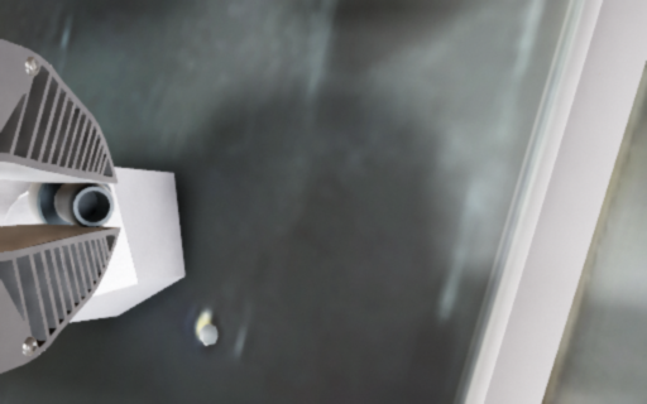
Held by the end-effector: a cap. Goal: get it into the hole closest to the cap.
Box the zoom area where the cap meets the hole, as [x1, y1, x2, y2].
[0, 90, 220, 310]
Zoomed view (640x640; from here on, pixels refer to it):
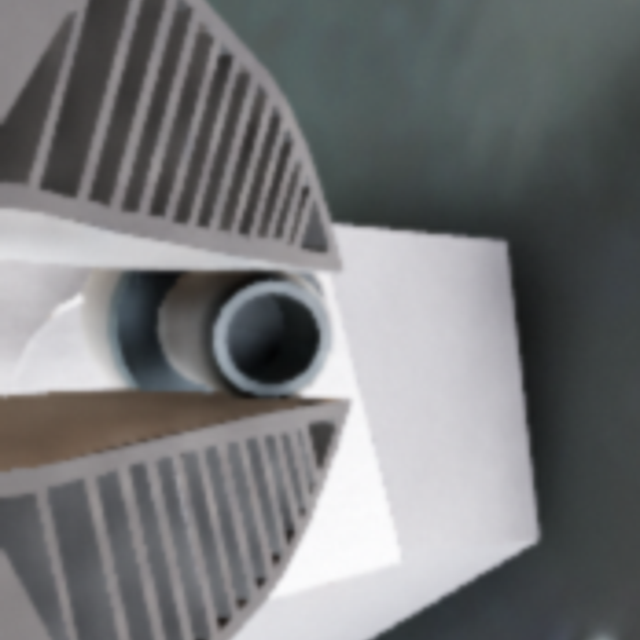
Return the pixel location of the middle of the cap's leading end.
(187, 314)
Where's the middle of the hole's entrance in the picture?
(151, 404)
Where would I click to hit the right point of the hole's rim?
(286, 407)
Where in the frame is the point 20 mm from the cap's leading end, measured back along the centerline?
(240, 329)
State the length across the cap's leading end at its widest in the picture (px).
216
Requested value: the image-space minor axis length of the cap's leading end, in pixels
204
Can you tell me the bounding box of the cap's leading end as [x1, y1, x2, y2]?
[77, 211, 293, 417]
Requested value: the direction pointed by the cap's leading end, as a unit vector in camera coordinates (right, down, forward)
[-0.54, -0.07, 0.84]
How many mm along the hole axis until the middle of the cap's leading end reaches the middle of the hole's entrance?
Hard to tell when looking along the axis: about 0 to 9 mm. A look from the side would help.
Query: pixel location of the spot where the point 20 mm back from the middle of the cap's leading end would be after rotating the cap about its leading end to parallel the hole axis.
(215, 297)
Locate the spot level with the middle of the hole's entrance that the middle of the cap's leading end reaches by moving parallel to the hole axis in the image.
(182, 318)
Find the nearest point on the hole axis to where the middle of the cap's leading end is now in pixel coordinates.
(156, 403)
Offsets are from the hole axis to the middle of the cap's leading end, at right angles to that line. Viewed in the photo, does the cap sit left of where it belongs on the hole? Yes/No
No
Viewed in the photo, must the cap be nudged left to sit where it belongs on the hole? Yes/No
Yes
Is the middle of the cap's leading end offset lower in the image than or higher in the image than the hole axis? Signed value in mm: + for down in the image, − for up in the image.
-9
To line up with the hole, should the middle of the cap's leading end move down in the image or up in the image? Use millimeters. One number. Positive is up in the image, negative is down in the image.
-9
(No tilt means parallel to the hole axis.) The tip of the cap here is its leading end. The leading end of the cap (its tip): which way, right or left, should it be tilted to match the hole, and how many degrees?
Right, 6°
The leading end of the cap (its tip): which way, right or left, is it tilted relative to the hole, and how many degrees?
Left, 6°
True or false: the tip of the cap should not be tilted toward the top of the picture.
True
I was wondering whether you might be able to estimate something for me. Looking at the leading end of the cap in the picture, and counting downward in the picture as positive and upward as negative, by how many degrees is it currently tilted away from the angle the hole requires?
-8°
